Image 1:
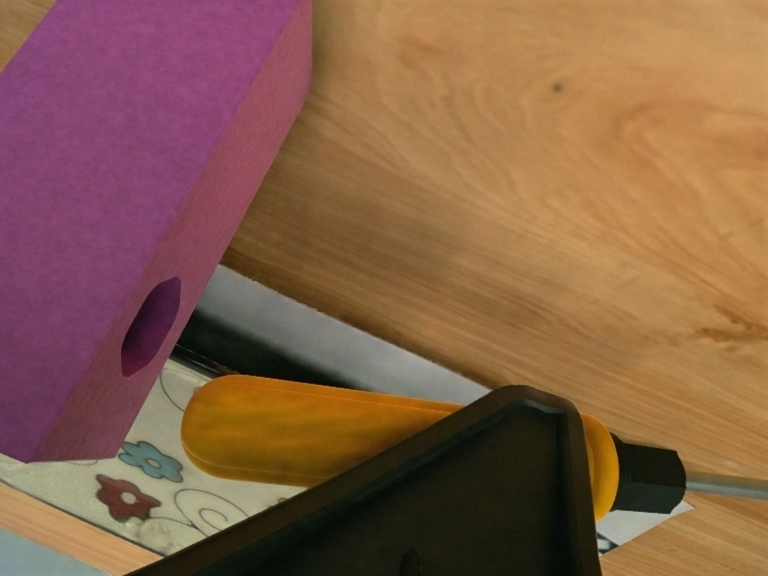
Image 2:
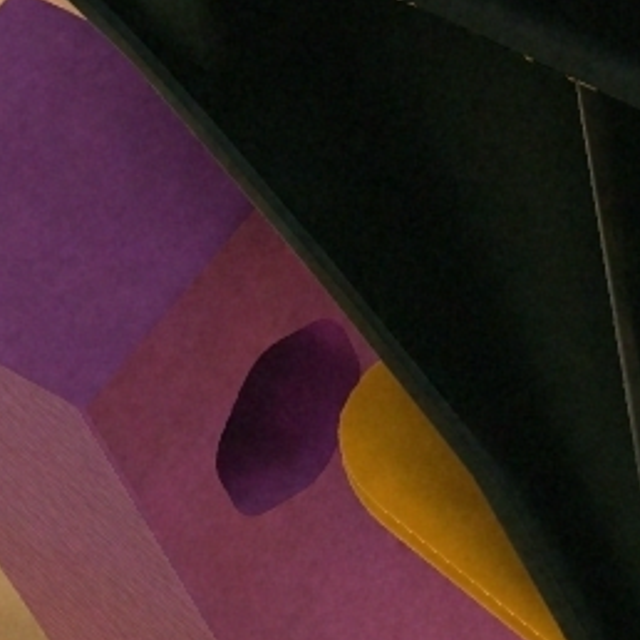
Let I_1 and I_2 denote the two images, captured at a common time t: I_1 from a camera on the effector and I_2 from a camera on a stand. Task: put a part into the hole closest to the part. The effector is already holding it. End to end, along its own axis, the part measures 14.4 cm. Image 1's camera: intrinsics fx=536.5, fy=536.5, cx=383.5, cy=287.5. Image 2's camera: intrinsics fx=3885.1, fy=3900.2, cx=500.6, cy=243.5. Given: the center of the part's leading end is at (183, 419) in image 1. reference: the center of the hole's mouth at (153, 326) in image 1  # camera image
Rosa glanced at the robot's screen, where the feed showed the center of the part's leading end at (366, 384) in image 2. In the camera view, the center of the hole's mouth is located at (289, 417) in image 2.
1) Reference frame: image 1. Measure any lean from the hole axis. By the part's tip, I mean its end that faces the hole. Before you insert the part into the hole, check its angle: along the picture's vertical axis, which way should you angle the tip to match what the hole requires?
Up
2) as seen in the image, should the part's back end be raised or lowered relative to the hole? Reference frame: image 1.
it should be lowered.
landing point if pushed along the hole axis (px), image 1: (113, 390)
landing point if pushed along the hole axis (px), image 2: (259, 328)
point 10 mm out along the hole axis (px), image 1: (206, 348)
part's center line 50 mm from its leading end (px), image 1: (471, 454)
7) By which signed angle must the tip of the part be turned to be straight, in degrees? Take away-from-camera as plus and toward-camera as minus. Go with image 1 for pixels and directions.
+6°
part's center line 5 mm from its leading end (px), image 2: (410, 419)
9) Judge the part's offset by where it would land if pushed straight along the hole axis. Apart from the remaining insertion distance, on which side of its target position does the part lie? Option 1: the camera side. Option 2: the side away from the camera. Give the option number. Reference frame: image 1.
1
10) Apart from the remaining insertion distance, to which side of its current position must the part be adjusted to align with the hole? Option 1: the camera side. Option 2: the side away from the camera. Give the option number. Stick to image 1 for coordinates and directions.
2
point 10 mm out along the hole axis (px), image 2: (375, 463)
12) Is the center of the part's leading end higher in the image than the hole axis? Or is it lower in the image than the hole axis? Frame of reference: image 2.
higher
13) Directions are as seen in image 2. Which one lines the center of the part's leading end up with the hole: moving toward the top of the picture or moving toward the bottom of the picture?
down
